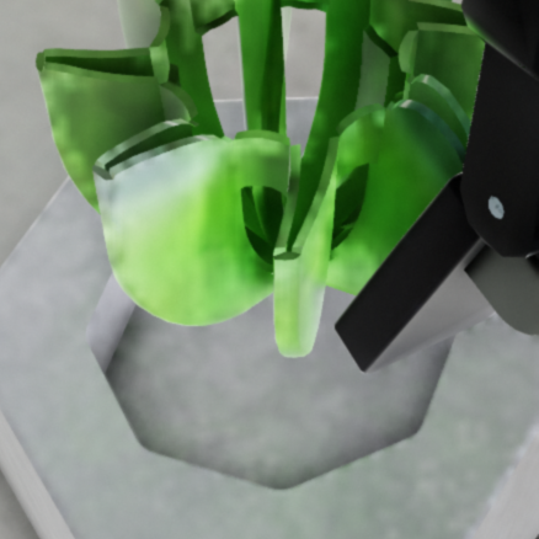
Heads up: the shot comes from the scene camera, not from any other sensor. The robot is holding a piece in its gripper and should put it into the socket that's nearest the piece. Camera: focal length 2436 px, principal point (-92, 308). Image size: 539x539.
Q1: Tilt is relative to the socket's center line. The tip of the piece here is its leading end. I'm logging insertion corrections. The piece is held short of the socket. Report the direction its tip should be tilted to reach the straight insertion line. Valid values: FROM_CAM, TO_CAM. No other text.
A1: FROM_CAM
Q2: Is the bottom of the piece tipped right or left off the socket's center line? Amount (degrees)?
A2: Left, 2 degrees
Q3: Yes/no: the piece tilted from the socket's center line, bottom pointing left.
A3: Yes
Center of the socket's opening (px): (272, 323)
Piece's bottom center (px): (286, 260)
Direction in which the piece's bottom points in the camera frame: [0.14, 0.54, 0.83]
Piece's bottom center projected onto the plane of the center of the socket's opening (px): (290, 320)
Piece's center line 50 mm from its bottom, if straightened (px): (269, 35)
